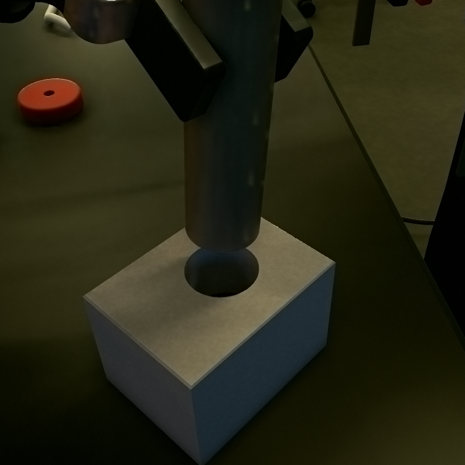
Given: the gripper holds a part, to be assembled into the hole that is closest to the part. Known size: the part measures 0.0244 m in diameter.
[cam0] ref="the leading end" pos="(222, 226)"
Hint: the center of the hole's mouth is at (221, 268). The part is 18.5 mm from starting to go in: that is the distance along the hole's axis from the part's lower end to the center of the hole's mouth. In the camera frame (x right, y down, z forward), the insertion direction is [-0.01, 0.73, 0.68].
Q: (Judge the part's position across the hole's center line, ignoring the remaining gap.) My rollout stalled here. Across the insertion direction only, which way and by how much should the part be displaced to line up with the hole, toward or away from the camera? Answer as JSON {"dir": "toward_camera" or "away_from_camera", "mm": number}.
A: {"dir": "toward_camera", "mm": 1.5}
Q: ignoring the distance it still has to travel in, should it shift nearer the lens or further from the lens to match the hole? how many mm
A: nearer the lens, 1.5 mm
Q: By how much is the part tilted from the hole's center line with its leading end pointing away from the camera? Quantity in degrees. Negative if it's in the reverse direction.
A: 1
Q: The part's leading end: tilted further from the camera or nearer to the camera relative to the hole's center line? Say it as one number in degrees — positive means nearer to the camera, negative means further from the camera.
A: -1
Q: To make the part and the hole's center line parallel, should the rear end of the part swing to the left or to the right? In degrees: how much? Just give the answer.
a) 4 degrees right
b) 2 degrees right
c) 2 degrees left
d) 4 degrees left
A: d
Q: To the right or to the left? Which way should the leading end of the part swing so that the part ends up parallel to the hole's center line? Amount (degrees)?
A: 4 degrees right
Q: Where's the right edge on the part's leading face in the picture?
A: (259, 226)
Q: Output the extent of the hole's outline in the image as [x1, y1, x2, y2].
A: [184, 242, 258, 297]
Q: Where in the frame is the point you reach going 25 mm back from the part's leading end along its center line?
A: (225, 166)
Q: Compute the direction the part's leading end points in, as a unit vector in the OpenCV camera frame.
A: [-0.09, 0.72, 0.69]
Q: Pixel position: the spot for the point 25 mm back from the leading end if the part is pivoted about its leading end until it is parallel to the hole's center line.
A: (218, 165)
